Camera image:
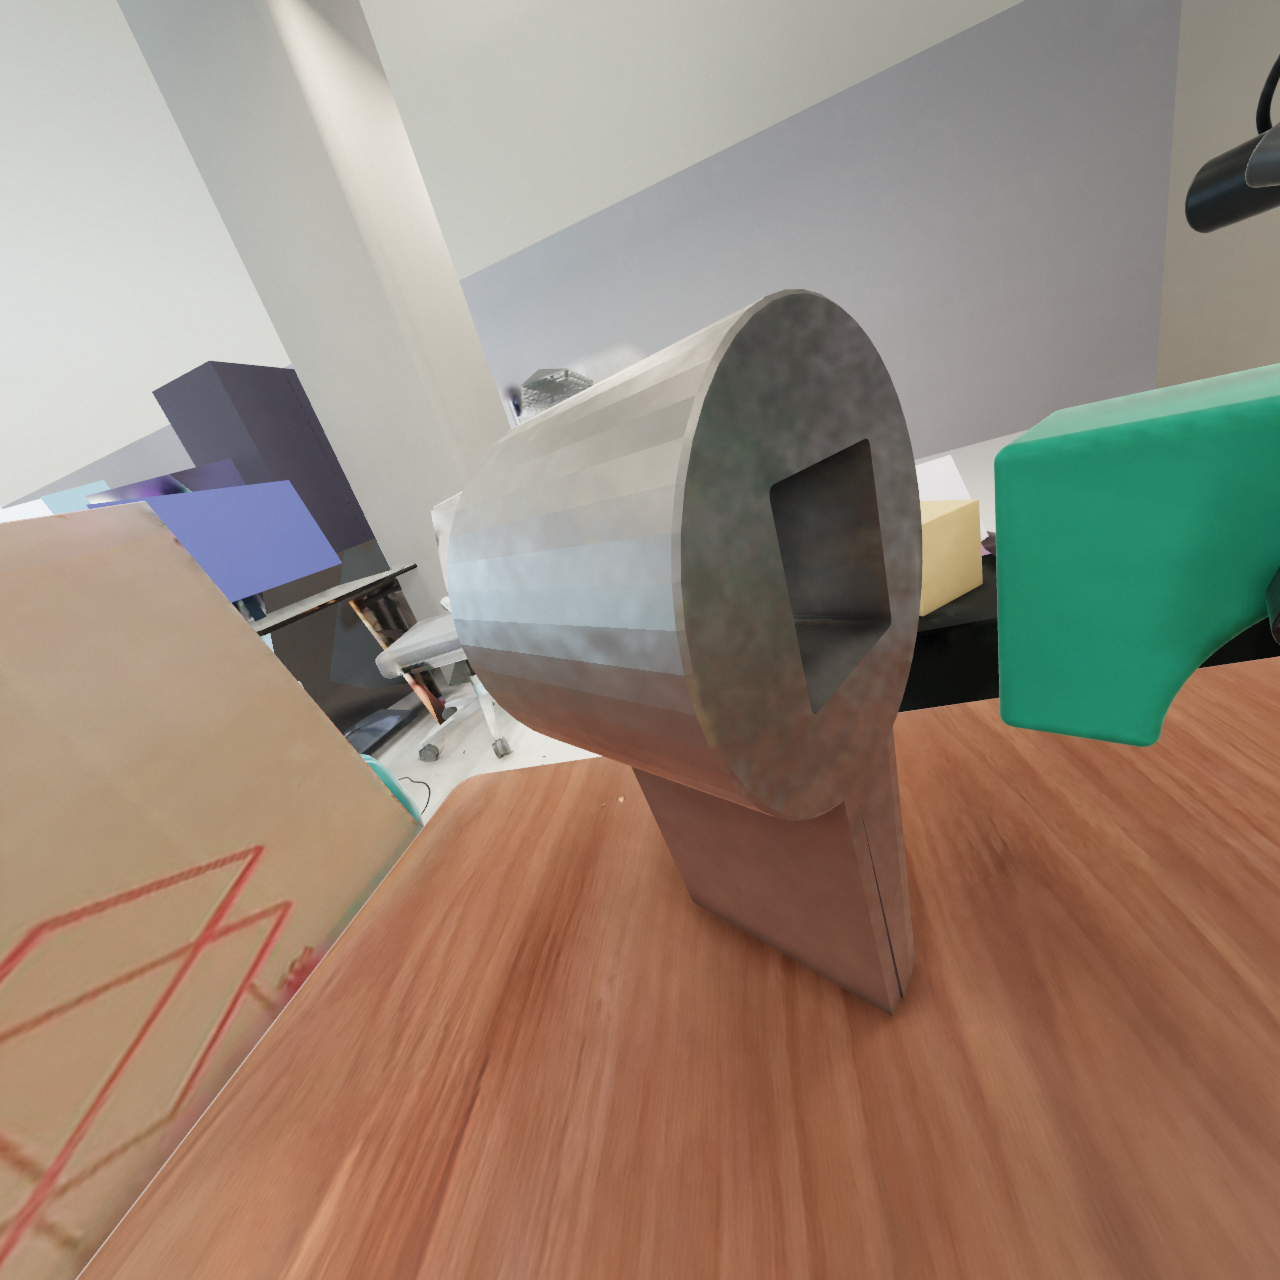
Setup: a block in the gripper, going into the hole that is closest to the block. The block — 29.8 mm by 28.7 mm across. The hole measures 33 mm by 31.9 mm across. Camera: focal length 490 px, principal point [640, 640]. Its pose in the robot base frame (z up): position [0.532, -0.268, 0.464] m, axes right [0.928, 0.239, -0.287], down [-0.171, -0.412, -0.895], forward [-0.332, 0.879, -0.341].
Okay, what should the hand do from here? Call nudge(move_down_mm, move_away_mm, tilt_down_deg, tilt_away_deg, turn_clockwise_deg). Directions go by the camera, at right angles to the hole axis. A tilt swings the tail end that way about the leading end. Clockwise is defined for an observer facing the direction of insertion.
nudge(0.1, 0.1, -1, 1, -2)
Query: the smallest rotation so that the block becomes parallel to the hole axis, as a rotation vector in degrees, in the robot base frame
[0, 0, 1]
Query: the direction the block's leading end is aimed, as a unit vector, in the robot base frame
[-0.86, 0.51, 0.01]
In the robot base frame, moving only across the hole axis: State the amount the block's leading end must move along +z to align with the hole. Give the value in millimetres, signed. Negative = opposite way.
-0.2
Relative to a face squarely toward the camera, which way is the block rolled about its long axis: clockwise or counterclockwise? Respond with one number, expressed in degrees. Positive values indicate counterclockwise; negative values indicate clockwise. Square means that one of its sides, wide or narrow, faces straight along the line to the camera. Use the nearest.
+17
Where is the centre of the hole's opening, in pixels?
[842, 569]
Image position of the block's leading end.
[1024, 559]
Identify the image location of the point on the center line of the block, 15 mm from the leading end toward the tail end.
[1219, 551]
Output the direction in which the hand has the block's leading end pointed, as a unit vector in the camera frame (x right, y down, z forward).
[-0.68, -0.07, 0.73]
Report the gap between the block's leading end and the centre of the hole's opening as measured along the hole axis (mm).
21.9 mm
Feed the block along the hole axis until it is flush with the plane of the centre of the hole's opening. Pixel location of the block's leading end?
[842, 568]
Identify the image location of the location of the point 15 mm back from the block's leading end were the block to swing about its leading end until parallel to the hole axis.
[1219, 549]
